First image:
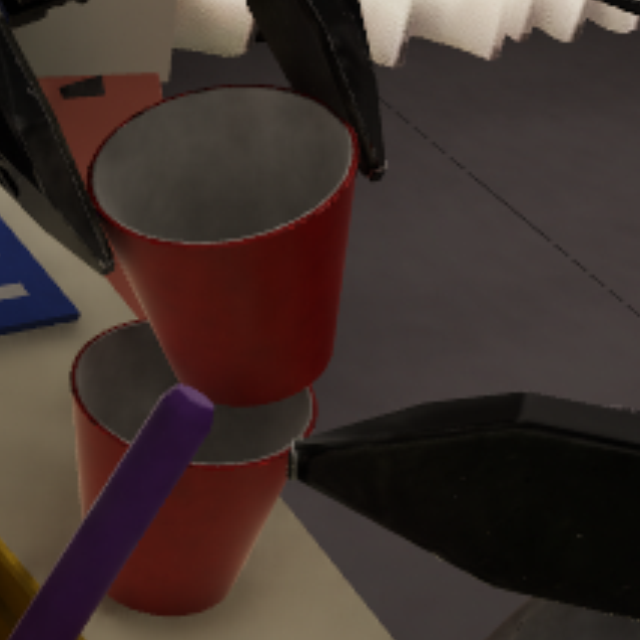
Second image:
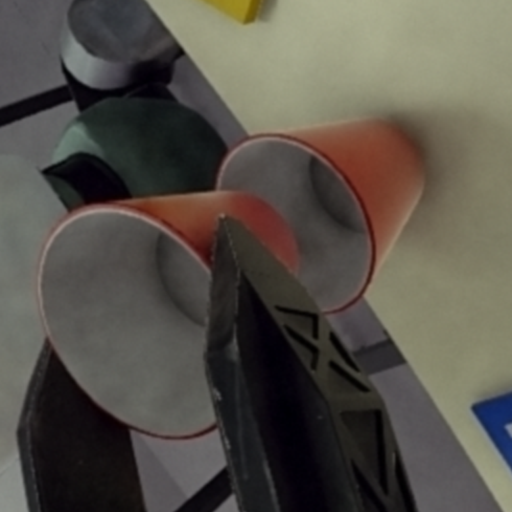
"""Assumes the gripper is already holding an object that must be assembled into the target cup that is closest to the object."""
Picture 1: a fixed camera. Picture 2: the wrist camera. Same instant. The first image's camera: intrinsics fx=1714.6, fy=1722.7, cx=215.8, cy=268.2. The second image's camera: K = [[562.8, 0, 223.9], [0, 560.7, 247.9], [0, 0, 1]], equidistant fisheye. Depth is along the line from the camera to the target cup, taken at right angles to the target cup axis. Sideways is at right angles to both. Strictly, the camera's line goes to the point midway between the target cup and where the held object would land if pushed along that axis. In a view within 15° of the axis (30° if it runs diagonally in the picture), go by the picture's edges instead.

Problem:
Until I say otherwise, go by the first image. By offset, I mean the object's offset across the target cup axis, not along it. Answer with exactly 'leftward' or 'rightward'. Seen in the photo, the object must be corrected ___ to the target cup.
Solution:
leftward
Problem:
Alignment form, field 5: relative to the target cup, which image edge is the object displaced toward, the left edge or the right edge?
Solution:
Right edge
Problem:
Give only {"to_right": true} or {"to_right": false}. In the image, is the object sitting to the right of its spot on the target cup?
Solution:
{"to_right": true}
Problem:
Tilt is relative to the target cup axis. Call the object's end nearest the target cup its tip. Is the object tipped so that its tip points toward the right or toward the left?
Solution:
Its tip points toward the right.
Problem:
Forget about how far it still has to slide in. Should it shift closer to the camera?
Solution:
Yes
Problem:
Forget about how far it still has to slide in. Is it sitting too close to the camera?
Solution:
No
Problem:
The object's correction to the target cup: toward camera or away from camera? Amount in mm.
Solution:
Toward camera, 4 mm.
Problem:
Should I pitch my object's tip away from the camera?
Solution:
No.
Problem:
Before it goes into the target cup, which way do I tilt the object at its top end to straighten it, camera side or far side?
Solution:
Far side
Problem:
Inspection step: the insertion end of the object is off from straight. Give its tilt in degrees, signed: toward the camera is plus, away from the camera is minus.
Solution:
-9°
